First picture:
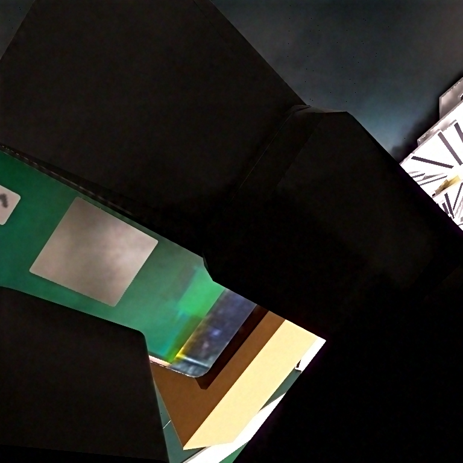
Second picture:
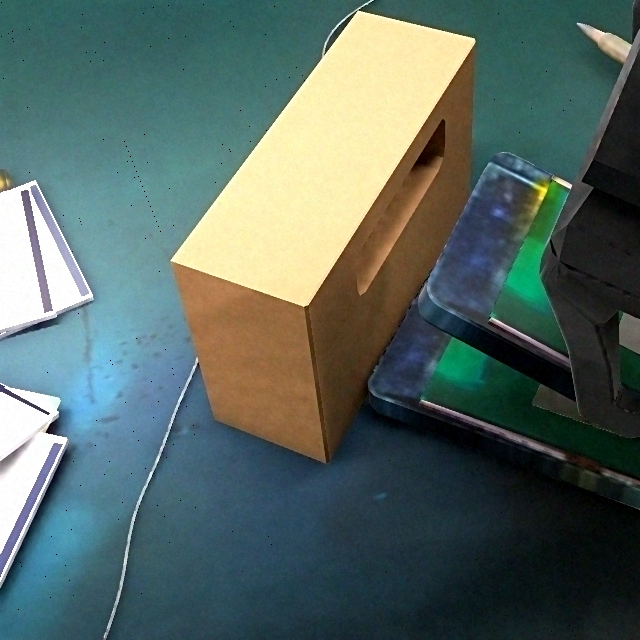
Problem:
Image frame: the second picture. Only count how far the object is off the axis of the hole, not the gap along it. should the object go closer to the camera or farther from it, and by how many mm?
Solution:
farther from the camera, 18 mm

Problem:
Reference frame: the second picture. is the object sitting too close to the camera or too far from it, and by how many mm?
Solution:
too close to the camera, 18 mm

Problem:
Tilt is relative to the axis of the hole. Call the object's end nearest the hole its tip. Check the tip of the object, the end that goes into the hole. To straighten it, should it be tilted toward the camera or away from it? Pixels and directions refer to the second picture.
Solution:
Away from it

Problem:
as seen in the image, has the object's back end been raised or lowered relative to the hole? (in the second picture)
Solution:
it's been lowered.
